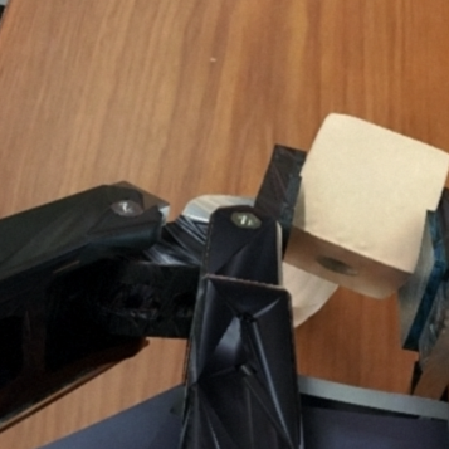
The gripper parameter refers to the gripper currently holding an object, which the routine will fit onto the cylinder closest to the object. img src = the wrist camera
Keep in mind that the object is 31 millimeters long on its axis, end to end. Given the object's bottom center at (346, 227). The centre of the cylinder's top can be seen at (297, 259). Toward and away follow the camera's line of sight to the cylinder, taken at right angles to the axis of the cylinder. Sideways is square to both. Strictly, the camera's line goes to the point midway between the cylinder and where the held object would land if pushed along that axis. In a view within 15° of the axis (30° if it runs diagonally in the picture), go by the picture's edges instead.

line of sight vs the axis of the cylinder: 15°
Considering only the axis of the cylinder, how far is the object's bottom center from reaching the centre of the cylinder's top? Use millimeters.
Hard to tell when looking along the axis: probably 19 to 39 mm. A side view would settle it.
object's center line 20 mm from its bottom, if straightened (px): (361, 202)
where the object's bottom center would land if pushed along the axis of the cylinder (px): (328, 260)
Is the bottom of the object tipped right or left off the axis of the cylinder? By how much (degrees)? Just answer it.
0°
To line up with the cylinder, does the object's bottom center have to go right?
no
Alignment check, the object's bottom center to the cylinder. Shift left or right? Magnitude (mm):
8.2 mm left
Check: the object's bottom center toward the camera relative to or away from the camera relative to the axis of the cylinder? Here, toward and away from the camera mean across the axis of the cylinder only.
away
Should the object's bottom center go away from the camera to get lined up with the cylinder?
no
